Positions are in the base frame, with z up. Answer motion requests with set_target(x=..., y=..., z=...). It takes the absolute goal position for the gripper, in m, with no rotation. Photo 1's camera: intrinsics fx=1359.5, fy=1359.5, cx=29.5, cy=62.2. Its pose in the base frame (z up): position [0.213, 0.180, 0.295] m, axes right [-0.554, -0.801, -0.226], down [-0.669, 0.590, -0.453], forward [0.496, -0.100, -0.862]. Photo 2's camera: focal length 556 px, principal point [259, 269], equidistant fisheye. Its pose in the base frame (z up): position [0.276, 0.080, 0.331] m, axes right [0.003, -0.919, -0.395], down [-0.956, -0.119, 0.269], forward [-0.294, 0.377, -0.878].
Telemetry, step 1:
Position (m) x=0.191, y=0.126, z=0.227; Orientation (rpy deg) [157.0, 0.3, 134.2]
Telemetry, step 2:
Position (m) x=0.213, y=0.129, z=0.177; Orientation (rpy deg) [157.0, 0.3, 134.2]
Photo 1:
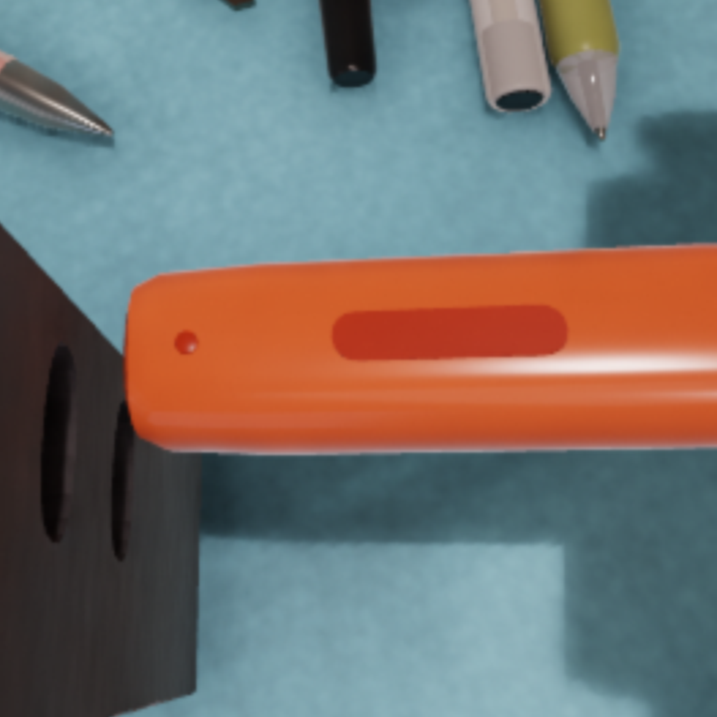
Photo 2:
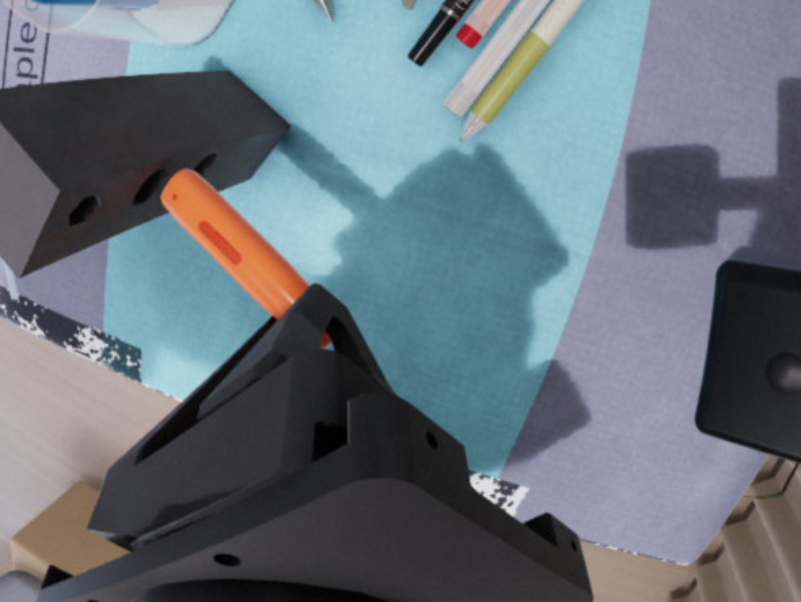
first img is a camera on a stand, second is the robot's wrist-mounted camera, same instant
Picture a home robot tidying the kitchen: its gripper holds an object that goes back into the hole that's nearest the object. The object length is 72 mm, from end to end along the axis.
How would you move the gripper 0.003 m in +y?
set_target(x=0.213, y=0.132, z=0.177)
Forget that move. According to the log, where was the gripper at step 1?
x=0.191, y=0.126, z=0.227
